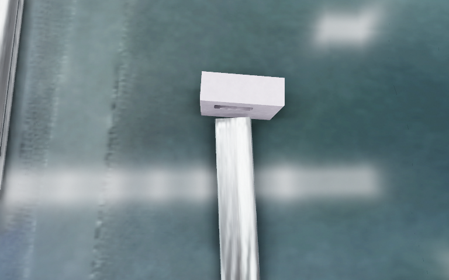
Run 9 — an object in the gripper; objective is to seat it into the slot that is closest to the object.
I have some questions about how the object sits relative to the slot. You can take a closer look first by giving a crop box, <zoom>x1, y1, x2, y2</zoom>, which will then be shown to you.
<zoom>130, 50, 340, 260</zoom>
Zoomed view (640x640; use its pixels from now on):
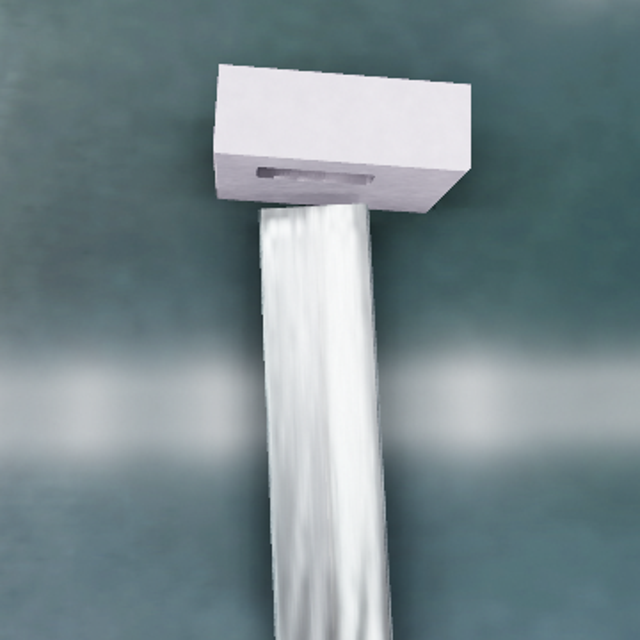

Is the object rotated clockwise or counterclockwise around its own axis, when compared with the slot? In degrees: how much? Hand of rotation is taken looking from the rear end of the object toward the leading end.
Counterclockwise, 8°

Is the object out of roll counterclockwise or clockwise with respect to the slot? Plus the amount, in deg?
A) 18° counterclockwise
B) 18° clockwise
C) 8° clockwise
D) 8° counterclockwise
D

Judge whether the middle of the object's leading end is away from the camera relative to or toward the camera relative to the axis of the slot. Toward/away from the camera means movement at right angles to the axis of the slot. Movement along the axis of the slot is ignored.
Away

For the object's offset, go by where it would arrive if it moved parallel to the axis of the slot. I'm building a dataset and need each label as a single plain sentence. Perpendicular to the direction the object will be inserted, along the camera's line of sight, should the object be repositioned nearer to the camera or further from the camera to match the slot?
It should be repositioned nearer to the camera.

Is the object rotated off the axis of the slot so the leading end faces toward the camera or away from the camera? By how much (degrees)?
Toward, 4°

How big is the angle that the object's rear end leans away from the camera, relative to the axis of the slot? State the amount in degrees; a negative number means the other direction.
4

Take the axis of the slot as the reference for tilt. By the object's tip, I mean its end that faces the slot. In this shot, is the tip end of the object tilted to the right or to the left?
It's tilted to the left.

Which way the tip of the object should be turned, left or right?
It should be turned to the right.

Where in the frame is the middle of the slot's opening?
[314, 176]

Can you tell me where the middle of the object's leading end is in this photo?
[313, 209]

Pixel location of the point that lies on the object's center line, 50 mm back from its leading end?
[323, 413]

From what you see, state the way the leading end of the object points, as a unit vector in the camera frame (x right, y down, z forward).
[-0.04, -0.99, 0.11]

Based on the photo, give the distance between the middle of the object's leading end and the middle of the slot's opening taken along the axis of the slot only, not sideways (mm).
5.8 mm

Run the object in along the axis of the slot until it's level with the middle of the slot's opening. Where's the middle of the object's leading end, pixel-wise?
[314, 186]
